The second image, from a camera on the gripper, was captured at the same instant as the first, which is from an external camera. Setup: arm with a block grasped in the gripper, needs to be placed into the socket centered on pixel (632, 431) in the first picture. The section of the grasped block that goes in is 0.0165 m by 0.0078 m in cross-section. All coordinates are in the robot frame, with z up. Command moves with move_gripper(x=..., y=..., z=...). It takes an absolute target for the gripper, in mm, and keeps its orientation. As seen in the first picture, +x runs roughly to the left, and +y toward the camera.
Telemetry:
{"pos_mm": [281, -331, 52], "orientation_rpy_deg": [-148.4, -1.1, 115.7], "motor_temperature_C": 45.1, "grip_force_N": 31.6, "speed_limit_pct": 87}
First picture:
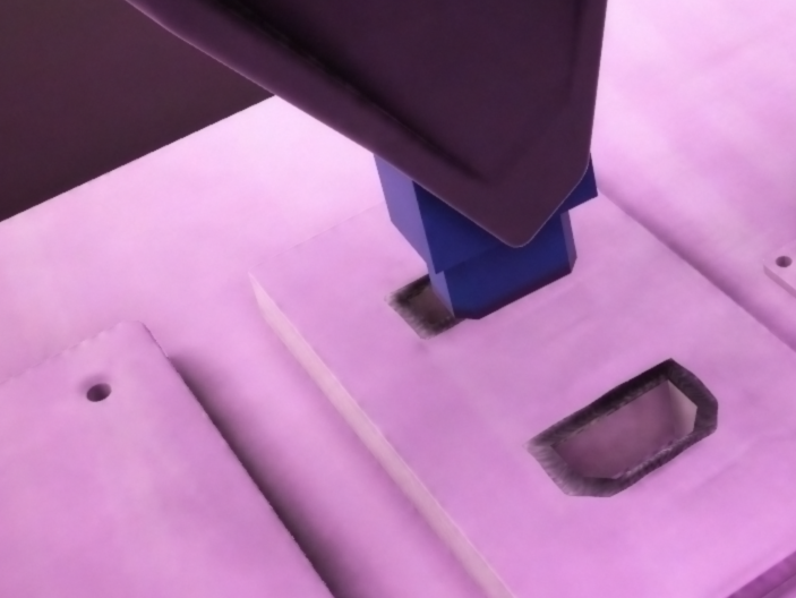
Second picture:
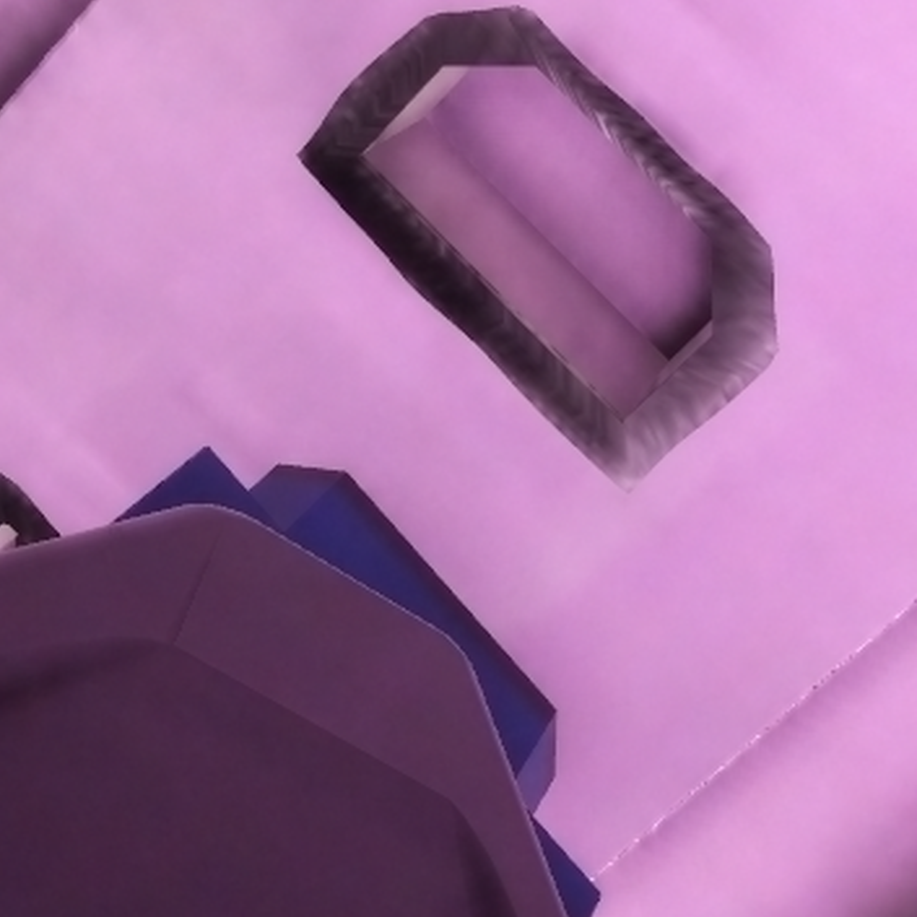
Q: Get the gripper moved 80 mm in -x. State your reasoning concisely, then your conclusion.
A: Now at [281, -331, 52]
Move by [-80, 0, 0]
x: 281 - 80 = 201
y: -331 + 0 = -331
z: 52 + 0 = 52
Answer: move_gripper(x=201, y=-331, z=52)
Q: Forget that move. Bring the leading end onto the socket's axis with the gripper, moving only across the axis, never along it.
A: move_gripper(x=270, y=-326, z=52)
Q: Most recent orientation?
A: [-148.4, -1.1, 115.7]
